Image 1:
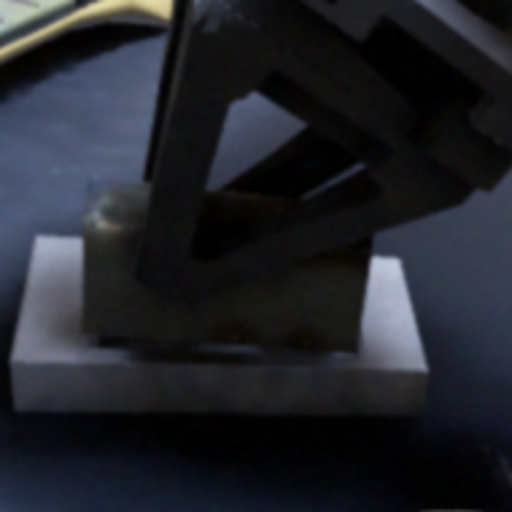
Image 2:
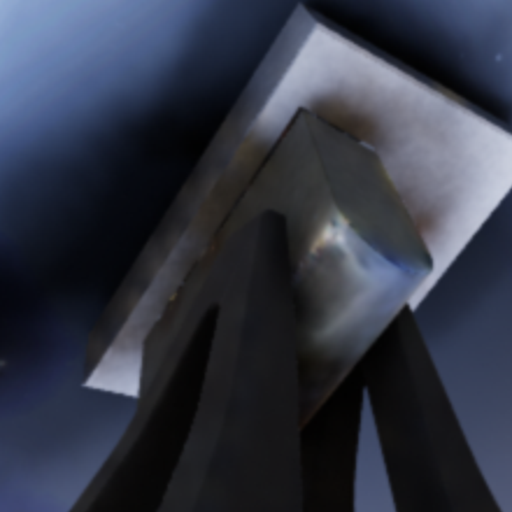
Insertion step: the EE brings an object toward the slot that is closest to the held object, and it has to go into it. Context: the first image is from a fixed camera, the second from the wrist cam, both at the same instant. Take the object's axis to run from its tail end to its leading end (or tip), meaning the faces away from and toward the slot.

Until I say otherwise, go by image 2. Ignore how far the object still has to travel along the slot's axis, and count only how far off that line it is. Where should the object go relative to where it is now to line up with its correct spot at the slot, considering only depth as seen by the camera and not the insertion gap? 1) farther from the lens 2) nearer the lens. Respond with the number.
1
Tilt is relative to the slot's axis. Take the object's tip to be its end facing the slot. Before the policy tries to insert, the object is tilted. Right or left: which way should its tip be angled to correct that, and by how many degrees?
Left, 4 degrees
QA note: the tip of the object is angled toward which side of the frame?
Right
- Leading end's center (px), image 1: (226, 323)
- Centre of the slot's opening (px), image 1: (233, 331)
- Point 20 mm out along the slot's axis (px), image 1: (234, 261)
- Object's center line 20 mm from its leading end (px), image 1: (232, 255)
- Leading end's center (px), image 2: (258, 250)
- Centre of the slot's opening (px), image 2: (258, 248)
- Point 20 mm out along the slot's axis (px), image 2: (276, 323)
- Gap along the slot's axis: 3.2 mm
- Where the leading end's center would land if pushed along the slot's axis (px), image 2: (256, 240)
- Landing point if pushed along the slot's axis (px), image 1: (225, 334)
